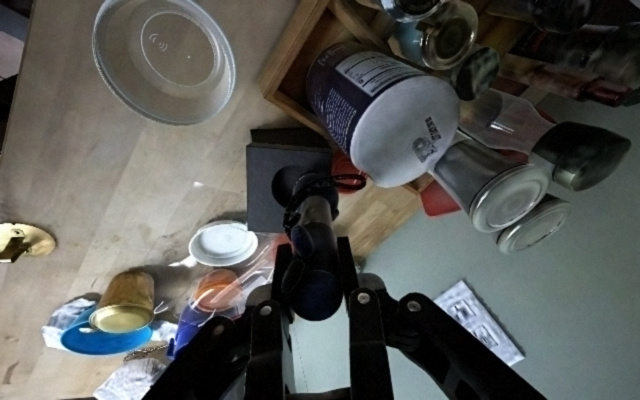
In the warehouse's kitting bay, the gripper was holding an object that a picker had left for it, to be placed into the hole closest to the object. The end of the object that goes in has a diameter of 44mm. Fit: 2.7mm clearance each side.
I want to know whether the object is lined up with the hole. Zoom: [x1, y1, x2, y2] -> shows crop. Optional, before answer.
[230, 120, 400, 290]
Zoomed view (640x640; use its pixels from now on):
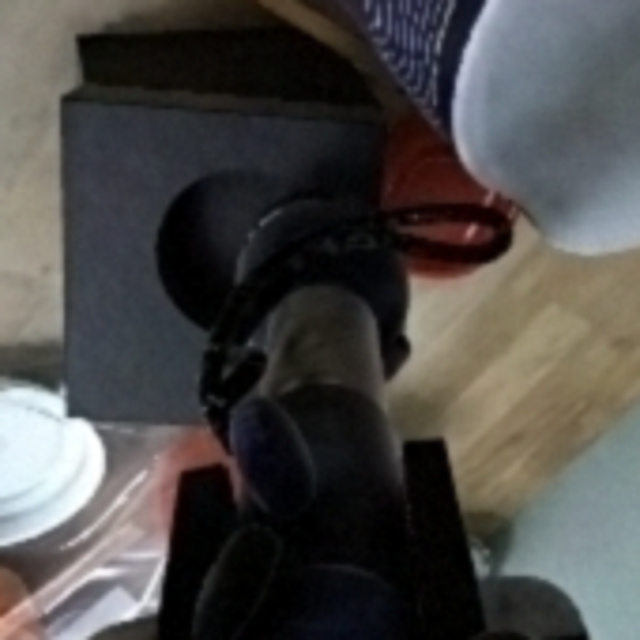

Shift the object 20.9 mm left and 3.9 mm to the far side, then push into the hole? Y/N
No. Tilt the object's back end 2° to the near side, pivoting on its leading end. Then make that move, and guide it straight in.

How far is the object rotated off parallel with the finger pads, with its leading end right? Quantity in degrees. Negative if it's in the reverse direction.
+1
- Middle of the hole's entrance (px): (245, 257)
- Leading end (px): (322, 262)
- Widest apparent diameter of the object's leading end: 157 px
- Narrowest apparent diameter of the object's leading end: 147 px
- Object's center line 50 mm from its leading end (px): (323, 341)
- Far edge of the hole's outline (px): (235, 339)
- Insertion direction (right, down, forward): [-0.01, -0.34, 0.94]
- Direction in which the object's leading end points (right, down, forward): [-0.02, -0.39, 0.92]

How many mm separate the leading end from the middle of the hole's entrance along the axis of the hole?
Can't tell exactly at this size: probably 1 to 29 mm. A closer look would help.
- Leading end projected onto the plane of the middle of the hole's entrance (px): (322, 254)
